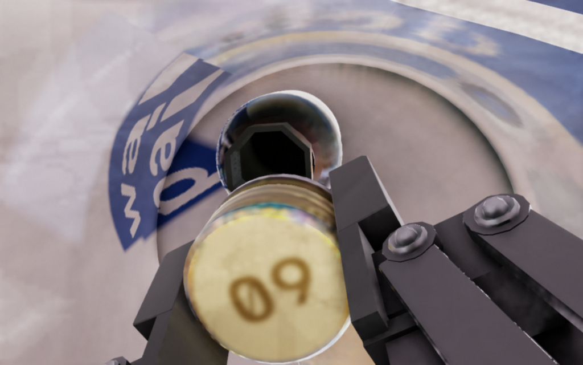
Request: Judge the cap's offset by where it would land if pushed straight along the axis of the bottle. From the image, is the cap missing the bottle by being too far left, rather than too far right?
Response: No
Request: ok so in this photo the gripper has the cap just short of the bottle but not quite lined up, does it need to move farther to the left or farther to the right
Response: farther to the left
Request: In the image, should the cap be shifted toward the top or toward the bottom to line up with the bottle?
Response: Toward the top
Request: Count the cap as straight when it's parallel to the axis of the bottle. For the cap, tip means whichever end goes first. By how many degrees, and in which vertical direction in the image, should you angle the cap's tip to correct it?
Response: 7° down
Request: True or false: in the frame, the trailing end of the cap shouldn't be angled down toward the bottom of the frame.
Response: True
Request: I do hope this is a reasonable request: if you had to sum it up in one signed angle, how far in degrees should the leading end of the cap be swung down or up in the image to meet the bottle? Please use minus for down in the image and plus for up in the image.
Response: -7°
